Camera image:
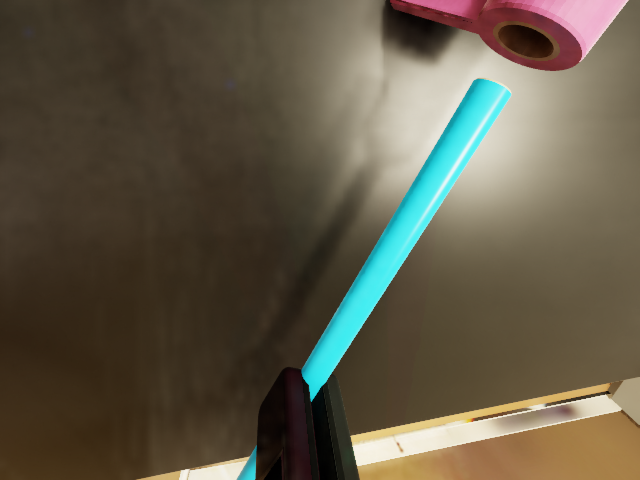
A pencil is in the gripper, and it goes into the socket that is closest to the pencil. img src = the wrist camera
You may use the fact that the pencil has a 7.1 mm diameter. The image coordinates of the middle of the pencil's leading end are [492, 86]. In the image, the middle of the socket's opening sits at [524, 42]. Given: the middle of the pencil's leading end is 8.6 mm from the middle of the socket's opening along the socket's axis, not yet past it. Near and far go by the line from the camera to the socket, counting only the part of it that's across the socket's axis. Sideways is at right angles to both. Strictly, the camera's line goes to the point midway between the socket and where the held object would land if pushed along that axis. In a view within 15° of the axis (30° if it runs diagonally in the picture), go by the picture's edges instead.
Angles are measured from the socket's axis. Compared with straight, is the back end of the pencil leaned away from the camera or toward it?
Toward the camera
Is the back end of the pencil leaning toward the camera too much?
Yes
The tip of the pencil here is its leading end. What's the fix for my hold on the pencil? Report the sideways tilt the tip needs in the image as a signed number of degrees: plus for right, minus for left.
3°
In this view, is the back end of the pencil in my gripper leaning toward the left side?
No
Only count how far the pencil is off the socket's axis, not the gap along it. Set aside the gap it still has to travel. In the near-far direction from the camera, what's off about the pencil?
It's too near the camera.
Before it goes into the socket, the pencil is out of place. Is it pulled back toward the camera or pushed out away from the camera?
Pulled back
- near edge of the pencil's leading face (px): [497, 80]
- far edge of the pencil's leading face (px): [489, 92]
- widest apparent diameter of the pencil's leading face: 41 px
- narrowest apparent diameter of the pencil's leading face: 15 px
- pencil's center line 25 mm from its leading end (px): [418, 206]
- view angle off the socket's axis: 68°
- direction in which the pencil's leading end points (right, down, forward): [0.43, -0.84, -0.32]
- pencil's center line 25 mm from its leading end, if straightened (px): [413, 202]
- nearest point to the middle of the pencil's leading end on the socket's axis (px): [492, 90]
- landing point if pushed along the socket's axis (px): [526, 37]
